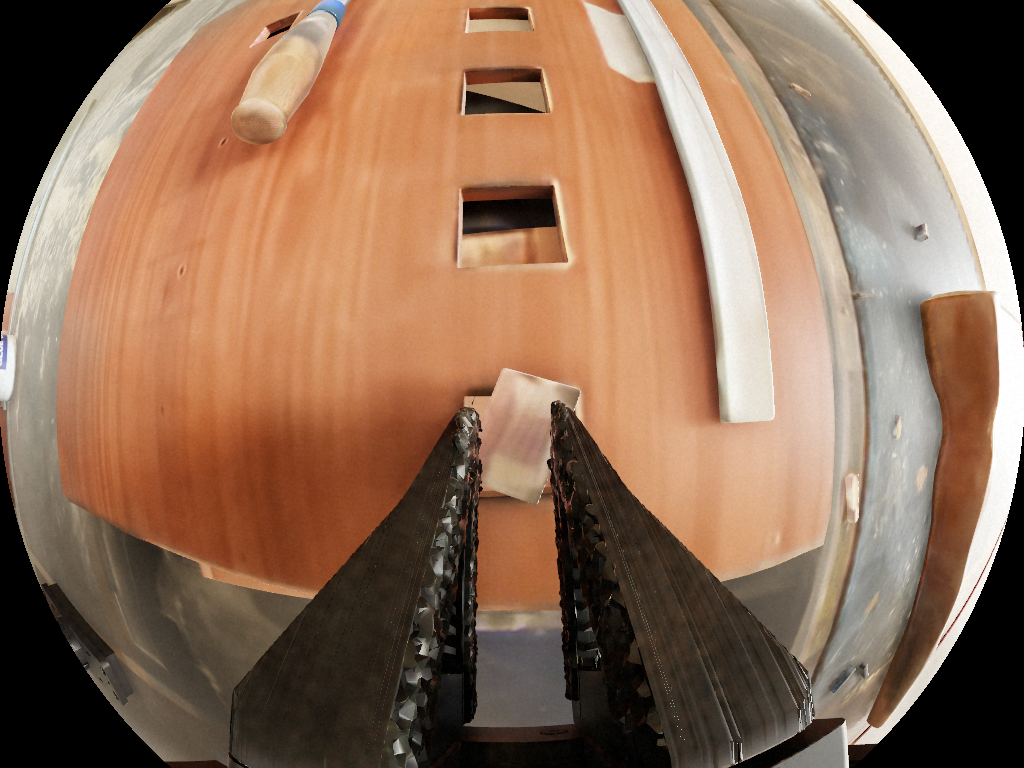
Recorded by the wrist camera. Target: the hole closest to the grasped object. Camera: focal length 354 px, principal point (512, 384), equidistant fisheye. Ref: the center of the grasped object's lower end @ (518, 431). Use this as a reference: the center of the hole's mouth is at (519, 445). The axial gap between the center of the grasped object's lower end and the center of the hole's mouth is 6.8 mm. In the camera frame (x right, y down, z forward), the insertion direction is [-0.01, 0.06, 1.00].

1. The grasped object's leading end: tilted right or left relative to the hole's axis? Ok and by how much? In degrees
right, 1 degree
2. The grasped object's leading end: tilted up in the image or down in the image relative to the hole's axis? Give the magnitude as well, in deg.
up, 7 degrees
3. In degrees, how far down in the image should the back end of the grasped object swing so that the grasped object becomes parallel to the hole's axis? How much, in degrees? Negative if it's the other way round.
-7
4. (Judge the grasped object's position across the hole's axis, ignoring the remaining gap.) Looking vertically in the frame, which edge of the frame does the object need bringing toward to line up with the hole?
The bottom edge
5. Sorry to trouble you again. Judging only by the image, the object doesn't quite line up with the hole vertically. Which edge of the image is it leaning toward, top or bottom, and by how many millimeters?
Top, 4 mm
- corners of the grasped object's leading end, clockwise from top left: (501, 360), (577, 388), (535, 497), (462, 472)
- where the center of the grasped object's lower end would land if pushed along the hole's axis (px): (518, 430)
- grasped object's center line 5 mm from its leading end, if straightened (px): (519, 433)
